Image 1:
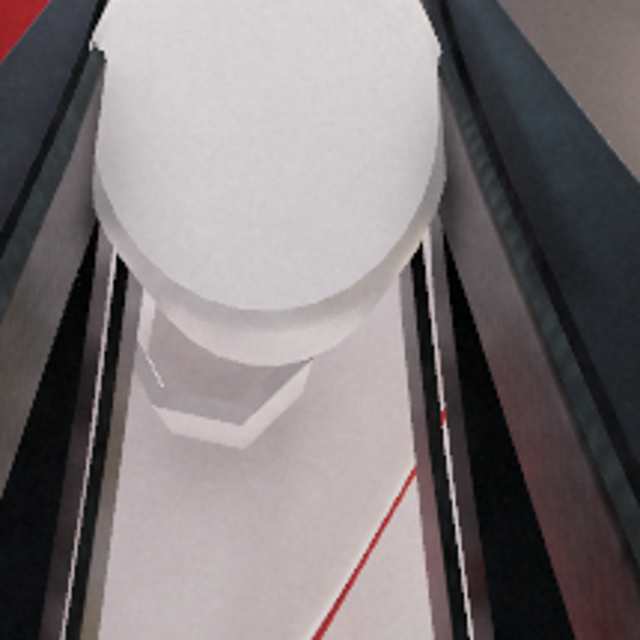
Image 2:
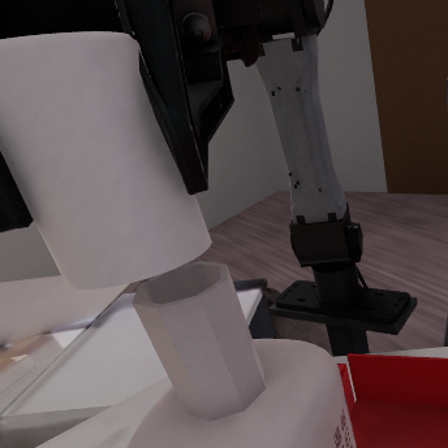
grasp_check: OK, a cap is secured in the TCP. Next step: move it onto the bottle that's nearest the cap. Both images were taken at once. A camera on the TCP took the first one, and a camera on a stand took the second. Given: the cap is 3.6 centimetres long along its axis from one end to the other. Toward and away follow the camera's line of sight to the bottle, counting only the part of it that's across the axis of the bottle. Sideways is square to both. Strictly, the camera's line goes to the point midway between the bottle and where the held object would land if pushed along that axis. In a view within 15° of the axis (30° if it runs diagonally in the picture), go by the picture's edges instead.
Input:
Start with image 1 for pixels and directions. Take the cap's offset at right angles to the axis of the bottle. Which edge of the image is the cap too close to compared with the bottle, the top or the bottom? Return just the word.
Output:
top
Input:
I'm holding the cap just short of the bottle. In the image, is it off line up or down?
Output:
up
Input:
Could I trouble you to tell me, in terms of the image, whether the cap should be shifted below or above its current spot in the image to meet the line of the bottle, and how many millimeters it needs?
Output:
Below, 5.9 mm
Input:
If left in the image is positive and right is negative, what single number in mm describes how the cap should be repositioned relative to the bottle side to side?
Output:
+4.6 mm
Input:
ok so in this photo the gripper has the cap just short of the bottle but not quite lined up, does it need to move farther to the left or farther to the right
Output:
farther to the left
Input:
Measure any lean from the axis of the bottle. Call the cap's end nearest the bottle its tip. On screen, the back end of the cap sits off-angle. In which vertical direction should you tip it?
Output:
Up
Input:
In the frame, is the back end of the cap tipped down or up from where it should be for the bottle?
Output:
down
